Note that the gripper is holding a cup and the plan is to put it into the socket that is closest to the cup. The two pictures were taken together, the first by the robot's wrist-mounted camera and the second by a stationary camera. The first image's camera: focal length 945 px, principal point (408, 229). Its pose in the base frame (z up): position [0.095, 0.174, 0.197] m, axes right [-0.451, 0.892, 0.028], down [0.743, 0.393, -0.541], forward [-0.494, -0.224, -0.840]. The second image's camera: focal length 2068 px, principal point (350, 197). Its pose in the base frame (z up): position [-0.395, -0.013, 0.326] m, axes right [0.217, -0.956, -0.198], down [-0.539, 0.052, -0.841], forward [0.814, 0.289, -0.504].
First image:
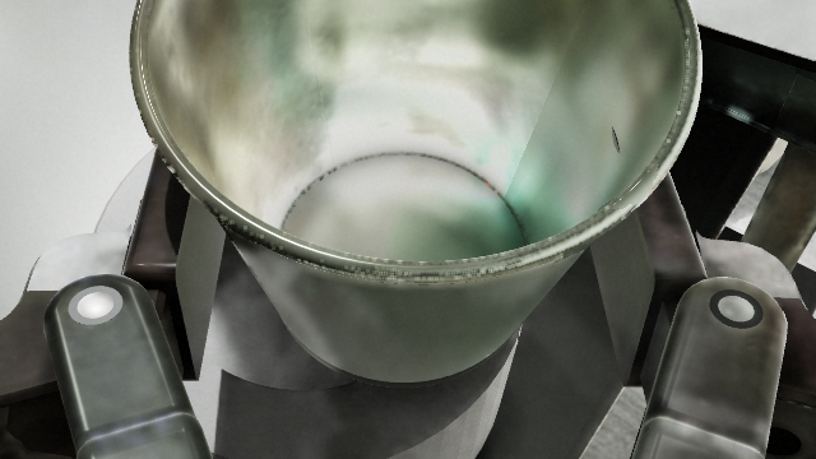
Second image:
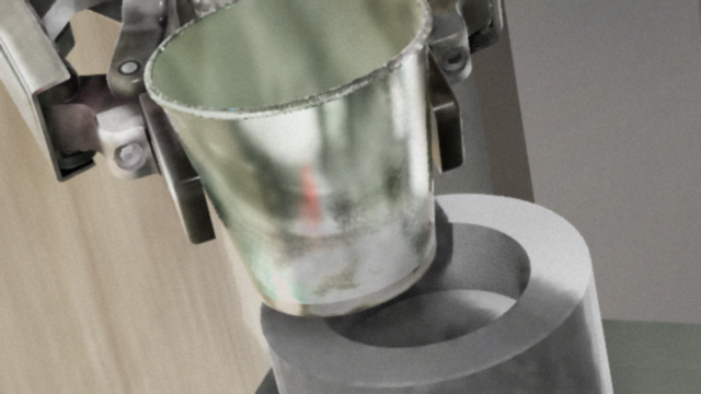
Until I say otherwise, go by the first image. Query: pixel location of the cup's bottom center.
(401, 267)

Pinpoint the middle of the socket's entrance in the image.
(309, 256)

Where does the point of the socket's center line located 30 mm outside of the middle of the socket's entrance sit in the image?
(298, 160)

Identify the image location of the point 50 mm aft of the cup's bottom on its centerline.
(412, 92)

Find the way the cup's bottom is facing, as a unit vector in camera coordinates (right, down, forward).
[-0.03, 0.50, 0.86]

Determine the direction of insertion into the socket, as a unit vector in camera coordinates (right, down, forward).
[-0.03, 0.54, 0.84]

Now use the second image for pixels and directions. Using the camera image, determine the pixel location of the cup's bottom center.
(345, 267)

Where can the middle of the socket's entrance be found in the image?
(423, 282)

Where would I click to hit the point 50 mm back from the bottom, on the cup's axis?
(300, 91)

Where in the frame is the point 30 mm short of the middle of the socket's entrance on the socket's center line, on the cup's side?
(401, 181)

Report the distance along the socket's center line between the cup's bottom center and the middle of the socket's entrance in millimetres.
7.0 mm

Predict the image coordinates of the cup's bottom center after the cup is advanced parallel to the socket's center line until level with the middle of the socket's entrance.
(351, 290)

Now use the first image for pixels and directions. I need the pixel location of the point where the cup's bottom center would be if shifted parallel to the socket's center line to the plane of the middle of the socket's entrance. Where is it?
(400, 286)

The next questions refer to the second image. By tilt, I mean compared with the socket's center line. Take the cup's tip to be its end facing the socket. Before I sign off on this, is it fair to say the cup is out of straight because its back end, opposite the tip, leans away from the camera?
Yes

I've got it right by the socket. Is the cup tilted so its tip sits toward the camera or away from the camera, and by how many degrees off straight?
Tip toward the camera, 2°

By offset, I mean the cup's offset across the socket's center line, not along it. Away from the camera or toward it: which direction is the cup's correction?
Toward the camera.

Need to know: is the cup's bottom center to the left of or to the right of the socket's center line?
left

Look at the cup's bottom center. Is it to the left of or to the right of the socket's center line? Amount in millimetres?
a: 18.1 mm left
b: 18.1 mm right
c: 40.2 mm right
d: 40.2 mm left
a

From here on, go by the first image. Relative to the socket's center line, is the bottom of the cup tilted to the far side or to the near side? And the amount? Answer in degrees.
far side, 2°

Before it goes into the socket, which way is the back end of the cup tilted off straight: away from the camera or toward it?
The back end is tilted 2° toward the camera.
